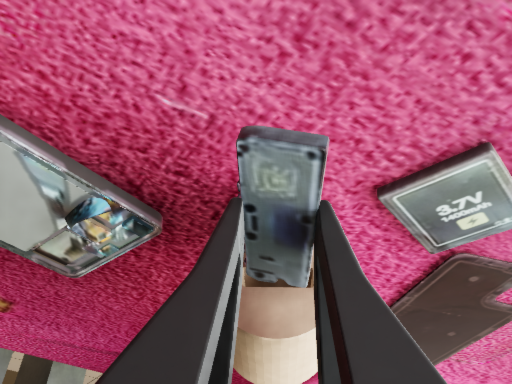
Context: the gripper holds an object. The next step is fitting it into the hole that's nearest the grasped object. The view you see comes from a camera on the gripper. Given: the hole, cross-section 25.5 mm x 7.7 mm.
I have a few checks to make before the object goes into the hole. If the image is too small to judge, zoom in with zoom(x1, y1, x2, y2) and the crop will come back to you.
zoom(160, 100, 410, 350)
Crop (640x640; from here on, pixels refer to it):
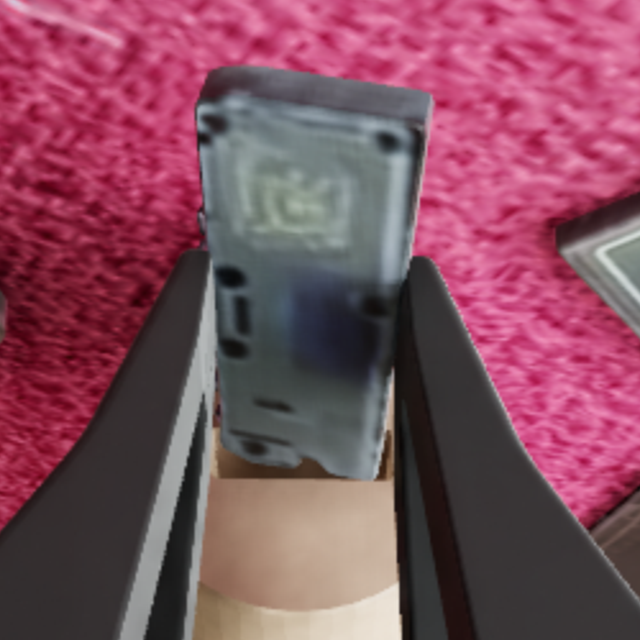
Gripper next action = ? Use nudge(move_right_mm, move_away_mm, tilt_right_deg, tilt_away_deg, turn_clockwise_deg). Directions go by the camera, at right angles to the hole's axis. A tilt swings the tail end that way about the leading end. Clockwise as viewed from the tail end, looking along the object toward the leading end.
nudge(-0.3, 3.0, 0, -1, -13)
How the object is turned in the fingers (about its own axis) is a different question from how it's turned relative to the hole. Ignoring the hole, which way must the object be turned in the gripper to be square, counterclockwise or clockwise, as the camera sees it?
It must be turned counterclockwise in the gripper.
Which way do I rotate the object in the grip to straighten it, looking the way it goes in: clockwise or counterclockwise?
counterclockwise
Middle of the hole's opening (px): (297, 453)
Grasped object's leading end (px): (300, 458)
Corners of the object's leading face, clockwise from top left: (237, 429), (372, 457), (365, 487), (228, 458)
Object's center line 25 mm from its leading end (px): (302, 348)
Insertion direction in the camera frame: [0.03, 0.64, 0.77]
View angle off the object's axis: 30°
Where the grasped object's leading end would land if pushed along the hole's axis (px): (300, 473)
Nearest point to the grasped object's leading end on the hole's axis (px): (297, 438)
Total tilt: 1°
